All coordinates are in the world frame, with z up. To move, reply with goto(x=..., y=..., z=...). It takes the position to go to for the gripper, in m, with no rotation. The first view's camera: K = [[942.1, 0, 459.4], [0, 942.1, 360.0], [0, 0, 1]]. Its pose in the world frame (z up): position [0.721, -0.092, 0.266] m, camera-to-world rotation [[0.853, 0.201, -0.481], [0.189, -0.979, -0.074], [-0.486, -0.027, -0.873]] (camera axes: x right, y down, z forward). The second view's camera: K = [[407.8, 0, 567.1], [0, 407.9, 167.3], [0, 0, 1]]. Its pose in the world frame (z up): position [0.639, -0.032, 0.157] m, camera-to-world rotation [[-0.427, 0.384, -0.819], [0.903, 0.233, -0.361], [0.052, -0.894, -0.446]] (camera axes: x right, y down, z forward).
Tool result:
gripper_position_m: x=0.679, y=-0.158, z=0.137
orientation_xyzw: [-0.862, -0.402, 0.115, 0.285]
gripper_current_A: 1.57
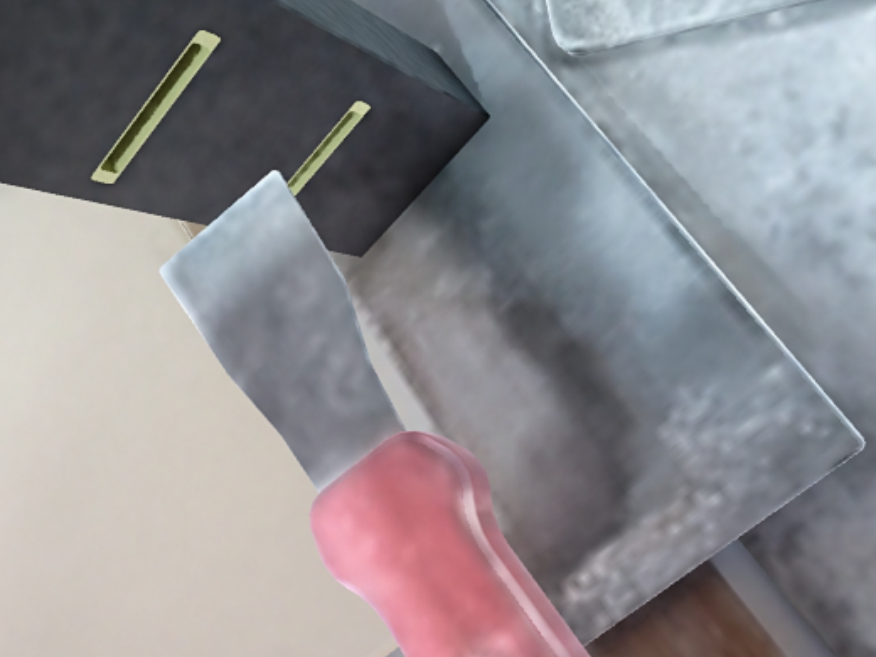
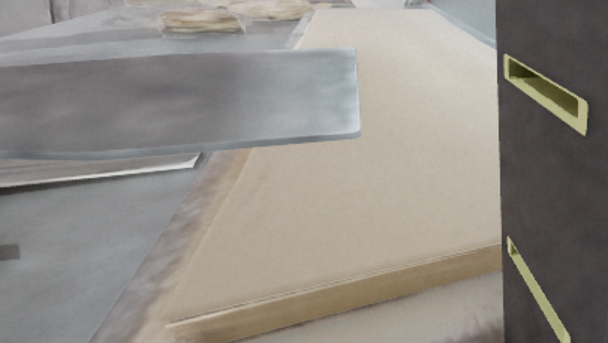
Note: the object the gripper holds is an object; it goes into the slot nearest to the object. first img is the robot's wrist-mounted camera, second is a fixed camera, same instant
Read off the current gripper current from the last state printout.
1.57 A
